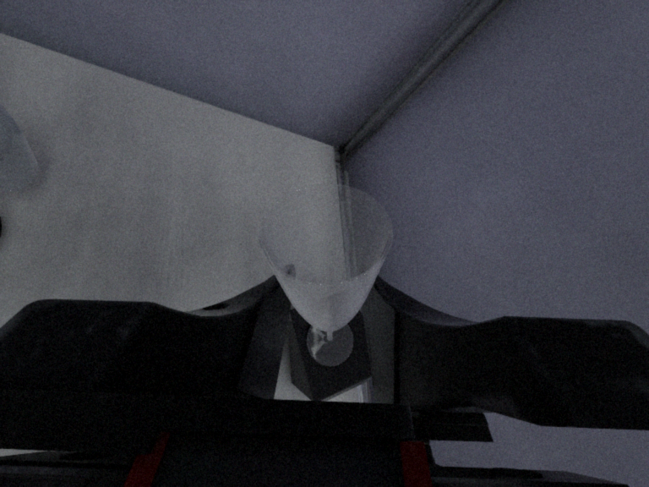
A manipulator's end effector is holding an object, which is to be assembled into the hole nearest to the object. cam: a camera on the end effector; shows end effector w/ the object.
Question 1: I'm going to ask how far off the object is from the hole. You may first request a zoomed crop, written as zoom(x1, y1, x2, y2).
zoom(240, 200, 450, 410)
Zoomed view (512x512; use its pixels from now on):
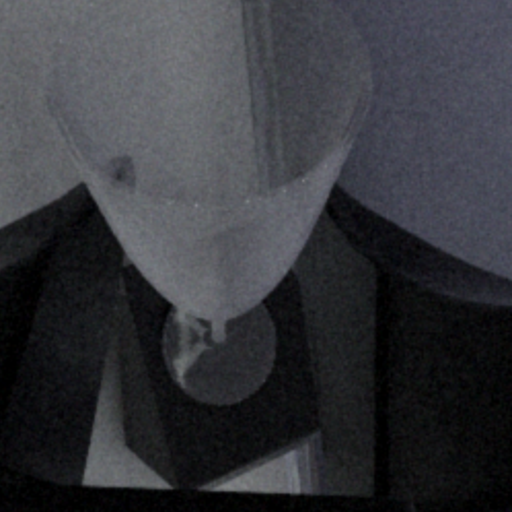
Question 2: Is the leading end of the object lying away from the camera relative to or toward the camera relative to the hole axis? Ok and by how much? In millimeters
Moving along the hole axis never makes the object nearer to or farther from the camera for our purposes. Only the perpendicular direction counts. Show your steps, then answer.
Leading end at [218, 339], hole at [216, 322]
Gap along the axis ≈ 3.4 mm
Pushed straight in, it lands at [219, 341]
Its miss has a component of 18.6 px toward the camera
Scale that way ≈ 2.07 px/mm
Offset = 18.6 / 2.07 = 9.0 mm
=> toward, 9.0 mm
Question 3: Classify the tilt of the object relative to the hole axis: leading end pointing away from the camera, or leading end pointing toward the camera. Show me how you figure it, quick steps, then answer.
Leading end at [218, 339]
50 mm back along its center line: [217, 311]
If it were straight, that would be at [218, 304]
The difference has a component of 6.9 px toward the camera
At about 2.44 px/mm, that's 6.9 / 2.44 = 2.8 mm
Its tail end leans asin(2.8 / 50) = 3° that way, so its leading end points away from the camera
=> away
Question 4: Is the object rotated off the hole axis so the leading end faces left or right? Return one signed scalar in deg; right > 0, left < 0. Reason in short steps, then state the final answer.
Leading end at [218, 339]
50 mm back along its center line: [217, 311]
If it were straight, that would be at [218, 304]
The difference has a component of 0.8 px left
At about 2.37 px/mm, that's 0.8 / 2.37 = 0.3 mm
Its tail end leans asin(0.3 / 50) = 0° that way
=> 0
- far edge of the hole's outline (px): [214, 268]
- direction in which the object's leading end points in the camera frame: [0.03, 0.60, 0.80]
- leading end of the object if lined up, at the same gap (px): [216, 320]
